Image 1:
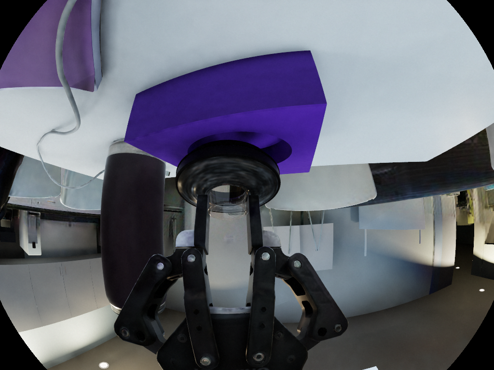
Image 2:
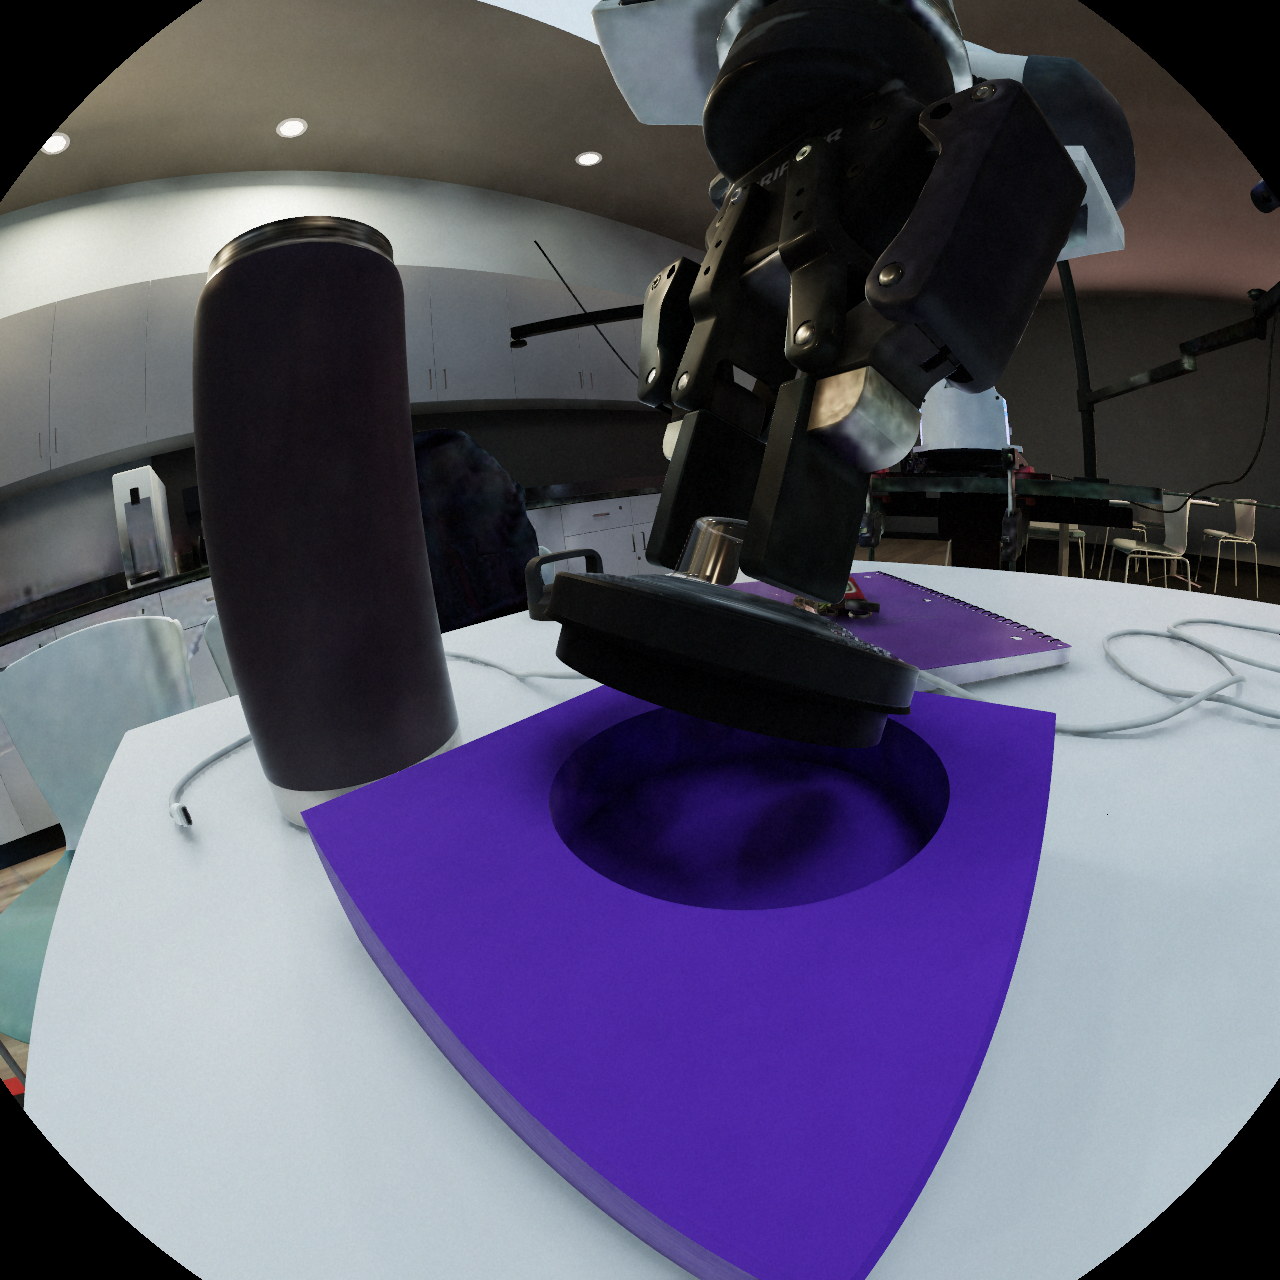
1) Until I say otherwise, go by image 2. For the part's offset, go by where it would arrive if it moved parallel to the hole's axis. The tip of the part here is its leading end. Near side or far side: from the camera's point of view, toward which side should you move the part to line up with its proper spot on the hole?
Near side
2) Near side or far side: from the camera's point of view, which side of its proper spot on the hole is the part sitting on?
Far side
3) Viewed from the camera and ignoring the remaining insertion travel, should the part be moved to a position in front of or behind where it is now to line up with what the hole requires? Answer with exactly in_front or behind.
in_front
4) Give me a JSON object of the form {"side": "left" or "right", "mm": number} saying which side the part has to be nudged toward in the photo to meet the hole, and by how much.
{"side": "right", "mm": 5.6}
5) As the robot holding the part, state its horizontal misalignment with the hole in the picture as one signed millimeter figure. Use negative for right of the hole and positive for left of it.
+5.6 mm
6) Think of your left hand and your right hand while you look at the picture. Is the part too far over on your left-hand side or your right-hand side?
It's too far over on the left-hand side.
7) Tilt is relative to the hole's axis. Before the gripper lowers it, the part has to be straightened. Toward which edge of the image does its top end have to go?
Left
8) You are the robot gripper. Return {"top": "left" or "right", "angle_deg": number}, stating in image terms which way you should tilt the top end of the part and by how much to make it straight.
{"top": "left", "angle_deg": 18}
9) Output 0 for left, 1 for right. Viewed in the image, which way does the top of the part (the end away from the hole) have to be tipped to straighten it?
0
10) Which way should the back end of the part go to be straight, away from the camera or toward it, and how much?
Toward the camera, 14 degrees.
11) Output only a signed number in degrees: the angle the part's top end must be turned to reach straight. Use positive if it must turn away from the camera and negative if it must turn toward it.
-14
